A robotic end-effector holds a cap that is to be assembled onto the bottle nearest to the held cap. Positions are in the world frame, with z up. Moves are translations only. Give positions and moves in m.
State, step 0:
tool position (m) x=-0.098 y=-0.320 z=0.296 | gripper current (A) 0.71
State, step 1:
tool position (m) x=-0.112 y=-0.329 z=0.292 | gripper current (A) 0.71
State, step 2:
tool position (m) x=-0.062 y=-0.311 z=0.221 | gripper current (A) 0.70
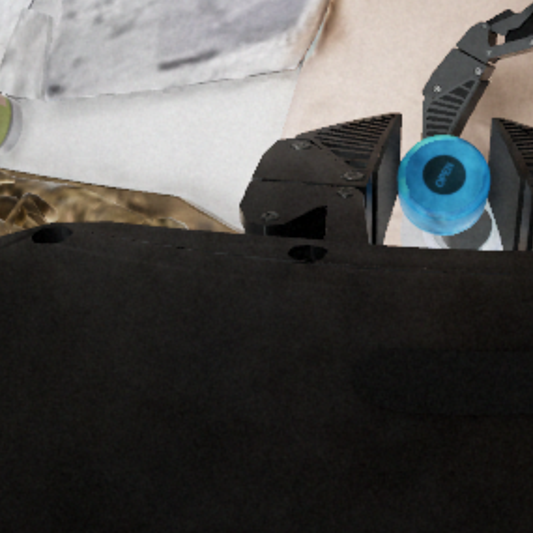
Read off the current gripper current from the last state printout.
0.70 A
